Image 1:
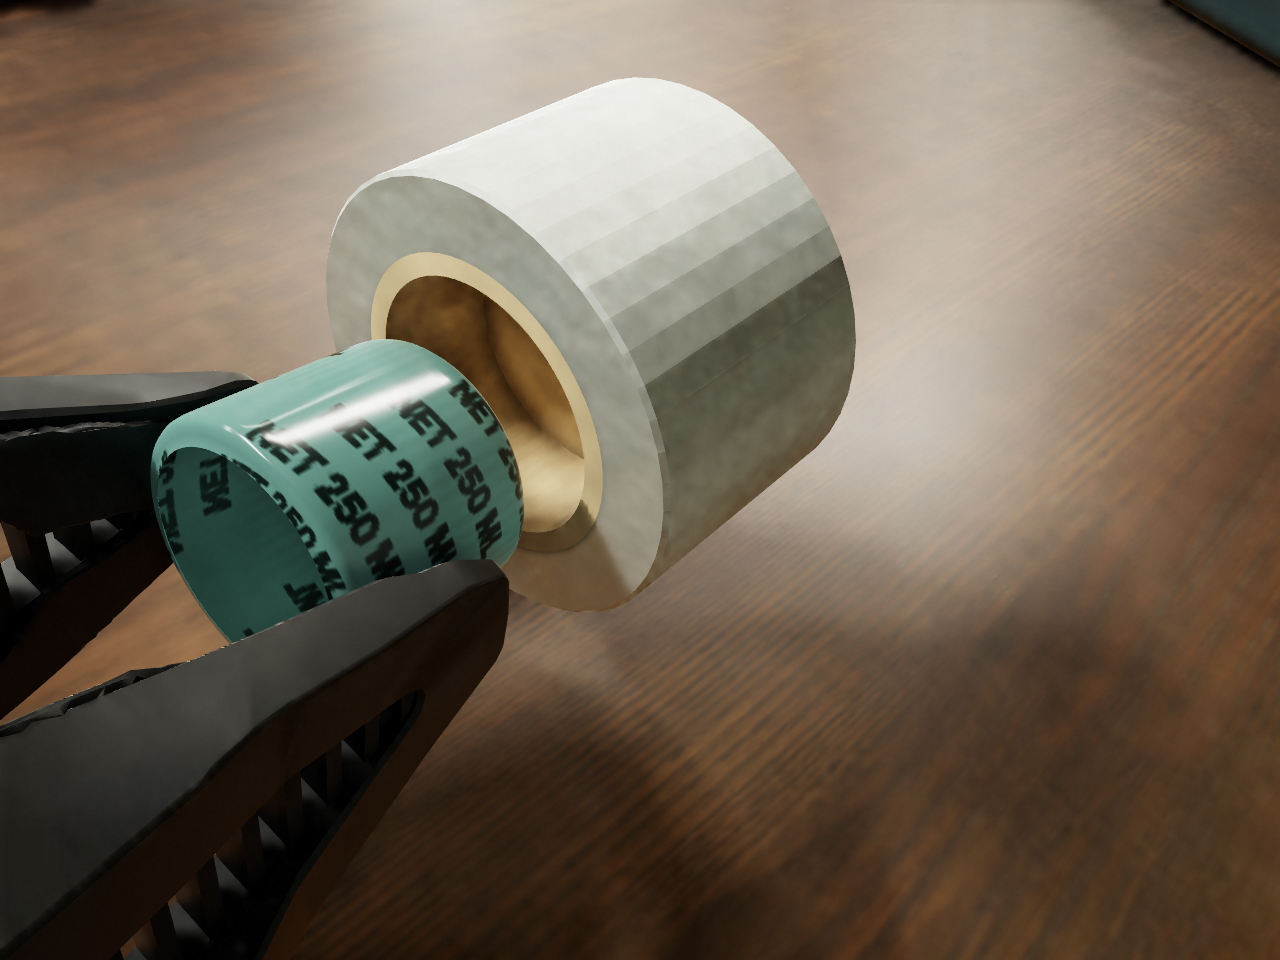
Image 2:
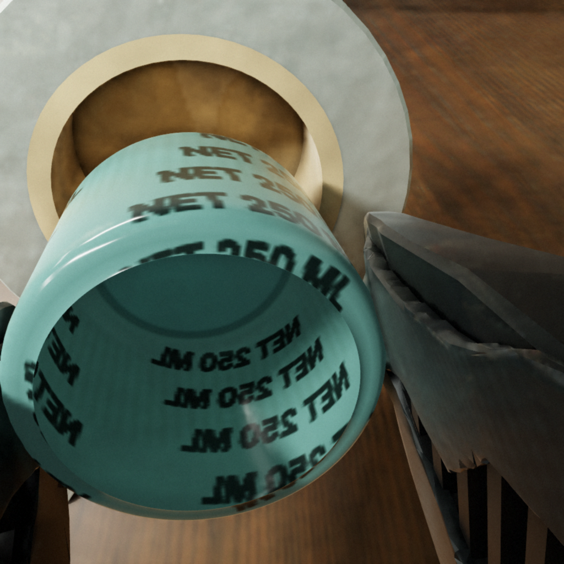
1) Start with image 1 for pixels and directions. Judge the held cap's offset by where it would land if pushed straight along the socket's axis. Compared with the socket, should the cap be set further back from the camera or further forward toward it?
Further forward
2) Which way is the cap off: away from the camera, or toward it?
away
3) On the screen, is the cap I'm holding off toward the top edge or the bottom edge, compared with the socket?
bottom
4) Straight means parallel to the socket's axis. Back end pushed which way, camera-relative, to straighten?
Away from the camera.
